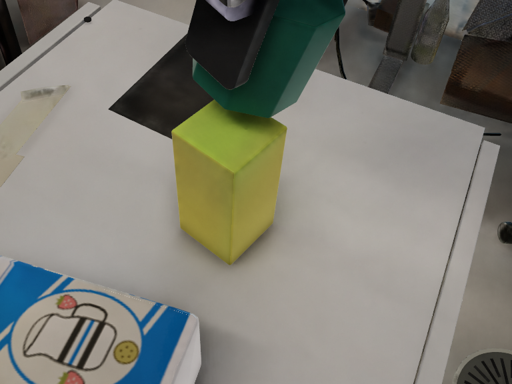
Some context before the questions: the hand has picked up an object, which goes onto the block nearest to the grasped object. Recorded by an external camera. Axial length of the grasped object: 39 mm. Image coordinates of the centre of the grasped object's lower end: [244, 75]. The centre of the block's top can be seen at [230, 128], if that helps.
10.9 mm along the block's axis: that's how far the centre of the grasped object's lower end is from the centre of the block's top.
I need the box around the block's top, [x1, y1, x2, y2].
[169, 88, 289, 173]
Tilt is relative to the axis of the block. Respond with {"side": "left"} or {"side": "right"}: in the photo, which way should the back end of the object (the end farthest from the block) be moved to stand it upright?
{"side": "left"}
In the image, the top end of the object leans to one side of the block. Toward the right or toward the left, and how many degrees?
Toward the right, 14.9°
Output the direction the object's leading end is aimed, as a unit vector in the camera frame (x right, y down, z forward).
[-0.32, 0.54, 0.78]
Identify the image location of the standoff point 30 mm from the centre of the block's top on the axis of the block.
[232, 57]
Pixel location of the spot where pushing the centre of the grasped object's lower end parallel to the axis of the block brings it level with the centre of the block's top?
[243, 99]
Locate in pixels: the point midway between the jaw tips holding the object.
[262, 52]
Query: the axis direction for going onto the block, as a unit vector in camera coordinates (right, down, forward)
[-0.06, 0.62, 0.78]
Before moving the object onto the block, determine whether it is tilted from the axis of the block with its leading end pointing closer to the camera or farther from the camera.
farther
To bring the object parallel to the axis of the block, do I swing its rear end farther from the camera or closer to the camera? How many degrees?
farther, 3.4°
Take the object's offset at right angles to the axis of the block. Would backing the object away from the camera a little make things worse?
Yes
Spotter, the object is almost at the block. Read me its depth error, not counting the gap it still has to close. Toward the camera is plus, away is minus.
-15 mm
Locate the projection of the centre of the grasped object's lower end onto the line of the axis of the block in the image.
[230, 104]
